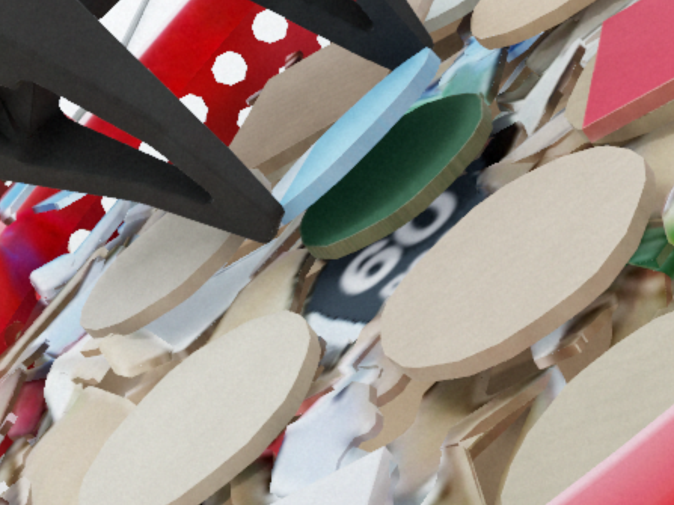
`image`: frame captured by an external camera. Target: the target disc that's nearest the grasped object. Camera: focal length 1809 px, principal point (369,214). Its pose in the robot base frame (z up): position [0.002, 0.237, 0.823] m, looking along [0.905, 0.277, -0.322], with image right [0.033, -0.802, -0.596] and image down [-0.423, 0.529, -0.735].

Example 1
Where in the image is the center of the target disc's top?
(387,169)
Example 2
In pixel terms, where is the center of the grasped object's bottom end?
(352,145)
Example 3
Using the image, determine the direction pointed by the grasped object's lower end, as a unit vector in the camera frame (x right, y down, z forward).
[0.69, 0.71, 0.15]
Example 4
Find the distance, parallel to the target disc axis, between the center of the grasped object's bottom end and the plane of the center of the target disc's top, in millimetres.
7 mm
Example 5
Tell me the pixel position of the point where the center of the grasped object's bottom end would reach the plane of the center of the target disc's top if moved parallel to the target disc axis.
(369,167)
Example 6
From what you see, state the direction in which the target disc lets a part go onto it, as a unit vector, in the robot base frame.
[0.00, 0.00, -1.00]
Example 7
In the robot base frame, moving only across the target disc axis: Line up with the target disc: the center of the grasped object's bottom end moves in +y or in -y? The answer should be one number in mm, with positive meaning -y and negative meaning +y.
5
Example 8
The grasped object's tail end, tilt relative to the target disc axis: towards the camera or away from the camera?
away
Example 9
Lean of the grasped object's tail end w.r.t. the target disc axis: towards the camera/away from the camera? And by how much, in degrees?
away, 9.8 degrees
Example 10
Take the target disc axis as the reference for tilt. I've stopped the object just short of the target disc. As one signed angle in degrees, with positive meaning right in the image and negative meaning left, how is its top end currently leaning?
-5.5°
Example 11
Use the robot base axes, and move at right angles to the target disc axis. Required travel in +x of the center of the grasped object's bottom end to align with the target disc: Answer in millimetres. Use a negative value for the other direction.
-8
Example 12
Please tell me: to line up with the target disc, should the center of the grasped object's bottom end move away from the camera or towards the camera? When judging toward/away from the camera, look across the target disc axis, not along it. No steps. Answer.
towards
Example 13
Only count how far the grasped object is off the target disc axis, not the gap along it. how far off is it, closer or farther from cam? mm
farther, 9 mm
